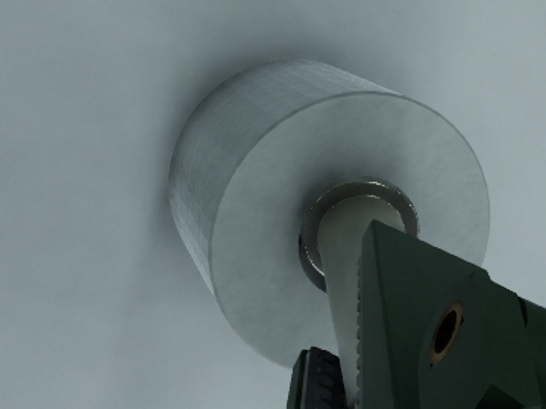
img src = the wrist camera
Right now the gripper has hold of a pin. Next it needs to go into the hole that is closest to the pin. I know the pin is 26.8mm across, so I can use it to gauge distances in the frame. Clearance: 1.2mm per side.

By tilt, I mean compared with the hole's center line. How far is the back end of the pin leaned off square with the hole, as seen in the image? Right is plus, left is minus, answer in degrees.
-14°
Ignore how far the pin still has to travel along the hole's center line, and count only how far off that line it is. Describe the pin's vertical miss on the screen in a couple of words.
Too far up
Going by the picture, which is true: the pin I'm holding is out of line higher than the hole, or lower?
higher
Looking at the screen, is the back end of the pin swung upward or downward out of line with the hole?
downward
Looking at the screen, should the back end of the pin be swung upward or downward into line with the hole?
upward
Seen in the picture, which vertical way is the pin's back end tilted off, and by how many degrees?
Down, 8°
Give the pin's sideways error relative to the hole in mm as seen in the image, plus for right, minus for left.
-1.9 mm
